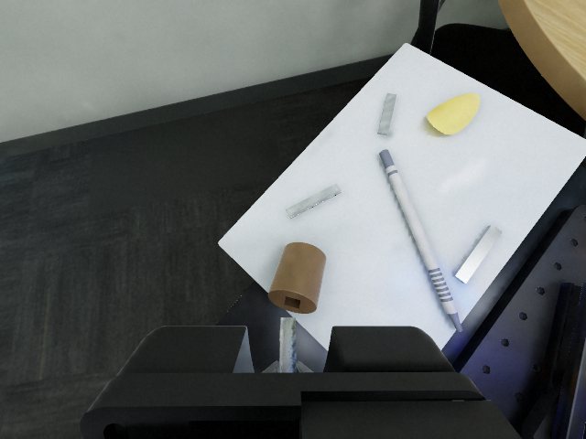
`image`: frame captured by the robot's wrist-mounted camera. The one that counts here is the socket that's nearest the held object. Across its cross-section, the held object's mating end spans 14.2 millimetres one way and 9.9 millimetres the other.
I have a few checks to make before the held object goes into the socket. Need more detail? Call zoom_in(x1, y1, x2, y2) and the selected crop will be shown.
zoom_in(220, 290, 330, 400)
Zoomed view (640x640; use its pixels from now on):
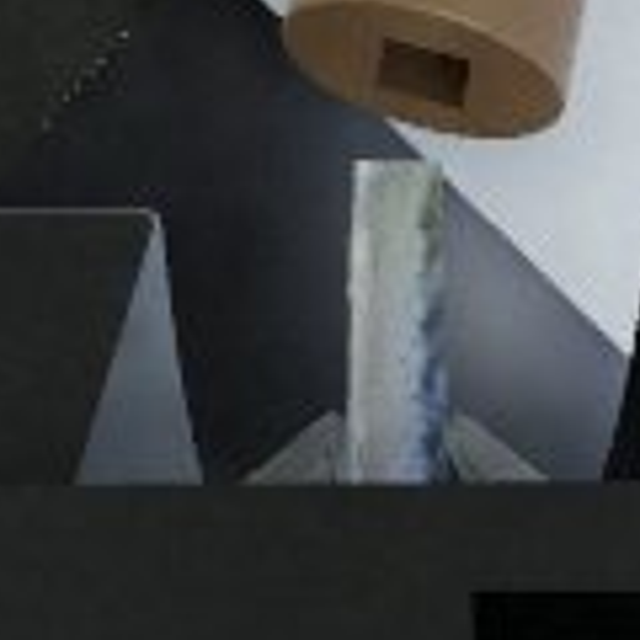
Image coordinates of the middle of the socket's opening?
(420,73)
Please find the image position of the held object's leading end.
(395,183)
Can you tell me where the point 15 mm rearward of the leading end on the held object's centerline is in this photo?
(394,320)
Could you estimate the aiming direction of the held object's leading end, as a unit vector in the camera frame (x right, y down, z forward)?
[-0.01, -0.70, 0.71]
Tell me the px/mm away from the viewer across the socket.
3.1
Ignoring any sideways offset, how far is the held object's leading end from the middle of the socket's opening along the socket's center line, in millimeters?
15 mm
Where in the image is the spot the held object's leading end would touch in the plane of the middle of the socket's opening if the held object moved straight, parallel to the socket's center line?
(426,67)
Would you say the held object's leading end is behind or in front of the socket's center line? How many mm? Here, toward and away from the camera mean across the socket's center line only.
in front, 3 mm
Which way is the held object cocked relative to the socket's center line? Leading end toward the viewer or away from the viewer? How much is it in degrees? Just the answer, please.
away, 5.5 degrees
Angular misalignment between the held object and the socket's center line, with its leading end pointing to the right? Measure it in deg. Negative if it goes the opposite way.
-14.6
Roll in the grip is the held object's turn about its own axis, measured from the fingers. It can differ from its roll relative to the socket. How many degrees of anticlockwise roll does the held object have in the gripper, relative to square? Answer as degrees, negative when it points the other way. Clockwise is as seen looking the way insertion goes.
-2.1
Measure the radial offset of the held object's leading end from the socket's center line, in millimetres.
3 mm
